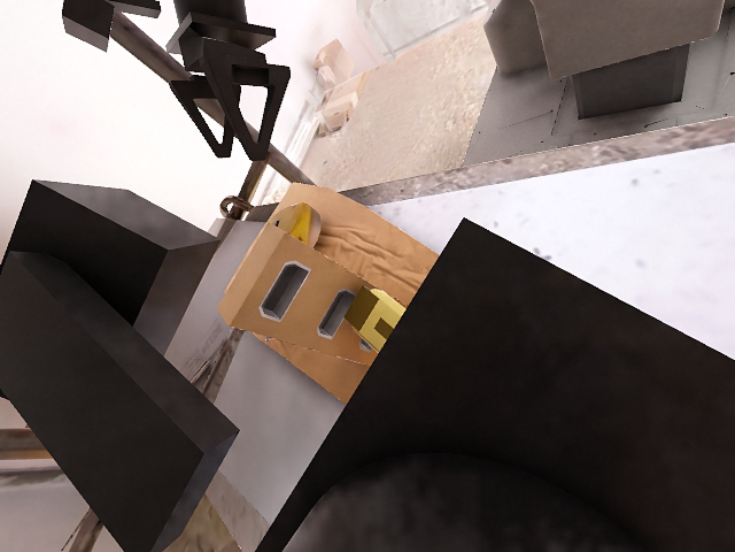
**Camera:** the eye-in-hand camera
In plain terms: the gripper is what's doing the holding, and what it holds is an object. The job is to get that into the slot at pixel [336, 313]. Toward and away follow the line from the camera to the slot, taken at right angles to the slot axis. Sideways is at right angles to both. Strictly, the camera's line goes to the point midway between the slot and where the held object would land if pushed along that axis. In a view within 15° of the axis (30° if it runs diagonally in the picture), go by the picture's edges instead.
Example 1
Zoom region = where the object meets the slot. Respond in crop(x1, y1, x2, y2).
crop(290, 240, 410, 360)
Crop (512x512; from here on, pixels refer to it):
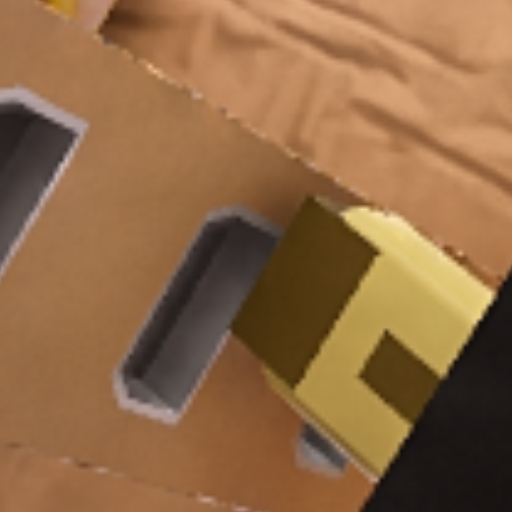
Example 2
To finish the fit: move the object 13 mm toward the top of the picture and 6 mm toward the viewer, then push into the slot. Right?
Not yet. That move goes the wrong way. Tilt the object's rear end 6° toward the top of the picture and 9° toward the viewer, pivoting on its leading end. Turn it 7° clockwise, as seen from its rear end. Shift the object 13 mm toward the bottom of the picture and 6 mm toward the viewer. Then push it straight in.
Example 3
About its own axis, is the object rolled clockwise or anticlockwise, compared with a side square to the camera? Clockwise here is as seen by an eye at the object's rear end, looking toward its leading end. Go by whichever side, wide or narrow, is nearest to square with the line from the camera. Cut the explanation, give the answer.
Anticlockwise
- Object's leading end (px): [295, 268]
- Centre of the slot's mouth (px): [197, 312]
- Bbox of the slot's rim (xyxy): [121, 217, 274, 414]
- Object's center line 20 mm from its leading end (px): [390, 350]
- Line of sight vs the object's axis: 55°
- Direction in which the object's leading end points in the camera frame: [-0.63, -0.48, 0.61]
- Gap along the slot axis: 4 mm
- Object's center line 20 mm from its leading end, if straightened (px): [388, 330]
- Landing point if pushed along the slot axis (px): [277, 256]
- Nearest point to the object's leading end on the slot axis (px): [214, 326]
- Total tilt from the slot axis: 11°
